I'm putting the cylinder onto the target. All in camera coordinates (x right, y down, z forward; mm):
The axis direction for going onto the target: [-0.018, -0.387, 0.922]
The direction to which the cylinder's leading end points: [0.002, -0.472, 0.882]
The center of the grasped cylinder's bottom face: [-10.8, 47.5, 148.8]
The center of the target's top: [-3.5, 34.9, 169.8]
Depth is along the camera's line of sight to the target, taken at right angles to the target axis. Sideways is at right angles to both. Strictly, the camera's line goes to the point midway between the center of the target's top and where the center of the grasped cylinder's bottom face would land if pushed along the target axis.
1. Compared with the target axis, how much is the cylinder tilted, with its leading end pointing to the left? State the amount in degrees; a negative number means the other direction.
-1

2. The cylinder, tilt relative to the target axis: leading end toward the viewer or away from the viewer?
Toward

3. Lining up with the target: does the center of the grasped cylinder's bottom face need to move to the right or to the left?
Right

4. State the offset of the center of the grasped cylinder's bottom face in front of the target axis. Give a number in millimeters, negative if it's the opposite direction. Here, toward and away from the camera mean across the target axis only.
-4
